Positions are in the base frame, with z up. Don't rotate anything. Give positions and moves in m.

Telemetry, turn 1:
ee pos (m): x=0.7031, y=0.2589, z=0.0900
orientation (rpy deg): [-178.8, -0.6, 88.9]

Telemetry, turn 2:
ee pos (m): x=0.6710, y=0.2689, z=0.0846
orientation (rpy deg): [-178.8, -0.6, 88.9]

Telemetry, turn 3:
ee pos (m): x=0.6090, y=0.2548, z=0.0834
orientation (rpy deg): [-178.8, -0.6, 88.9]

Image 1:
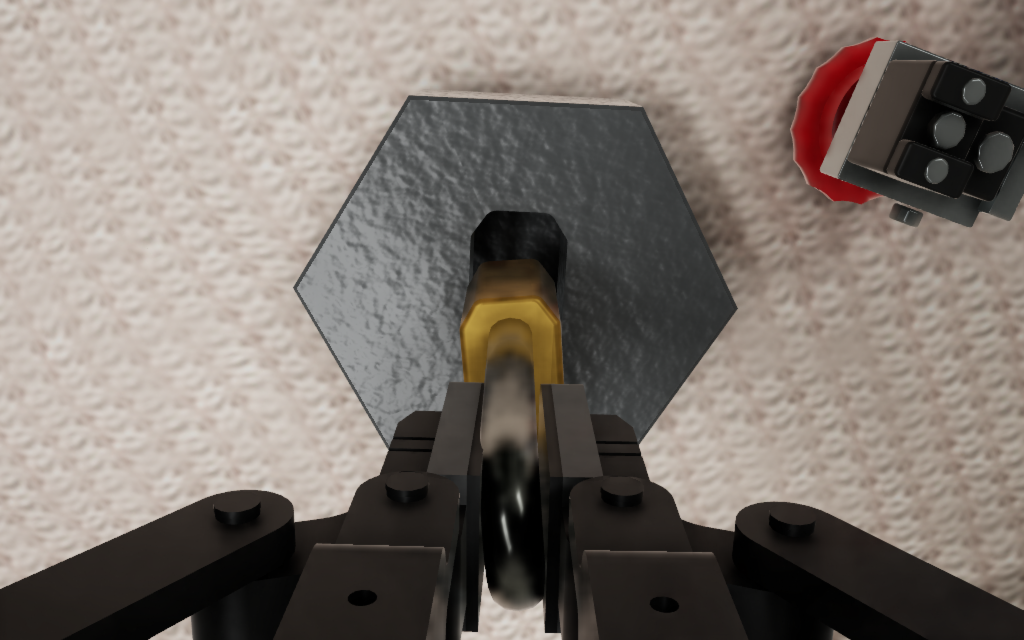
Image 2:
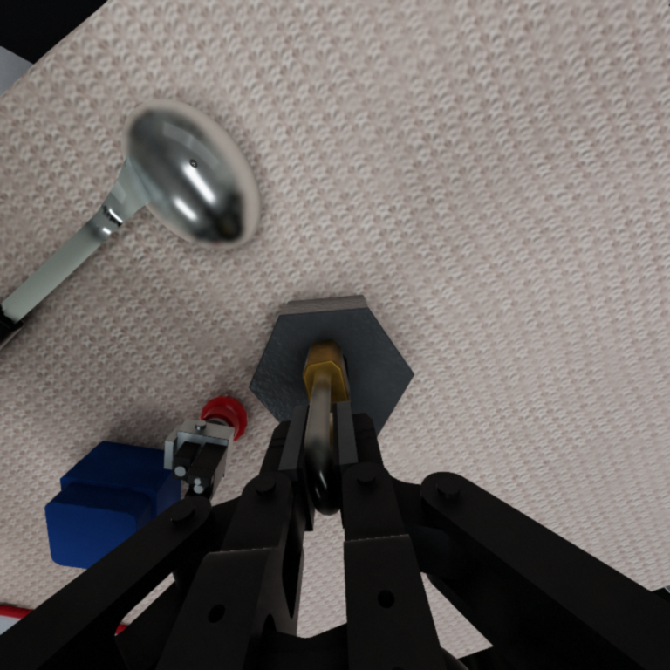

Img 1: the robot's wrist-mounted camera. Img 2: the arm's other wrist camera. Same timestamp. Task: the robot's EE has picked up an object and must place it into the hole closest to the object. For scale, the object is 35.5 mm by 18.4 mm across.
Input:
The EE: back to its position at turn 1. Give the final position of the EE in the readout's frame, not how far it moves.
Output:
x=0.7031, y=0.2589, z=0.0900

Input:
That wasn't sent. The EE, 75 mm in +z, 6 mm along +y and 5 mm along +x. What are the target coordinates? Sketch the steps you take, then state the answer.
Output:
Now at x=0.6090, y=0.2548, z=0.0834
Move by x=0.0050, y=0.0060, z=0.0750
x: 0.6090 + 0.0050 = 0.6140
y: 0.2548 + 0.0060 = 0.2608
z: 0.0834 + 0.0750 = 0.1584
Answer: x=0.6140, y=0.2608, z=0.1584
